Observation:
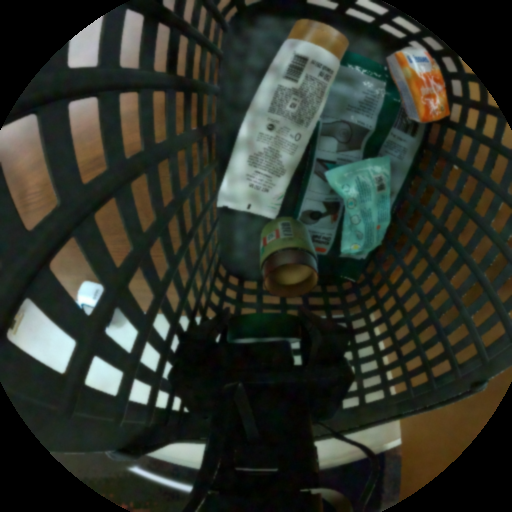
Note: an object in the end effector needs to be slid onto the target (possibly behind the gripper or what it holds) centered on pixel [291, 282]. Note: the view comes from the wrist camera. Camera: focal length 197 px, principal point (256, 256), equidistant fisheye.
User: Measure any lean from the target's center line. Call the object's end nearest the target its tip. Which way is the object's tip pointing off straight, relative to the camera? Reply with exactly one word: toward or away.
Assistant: toward
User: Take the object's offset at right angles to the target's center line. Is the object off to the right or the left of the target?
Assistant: It's off to the left.
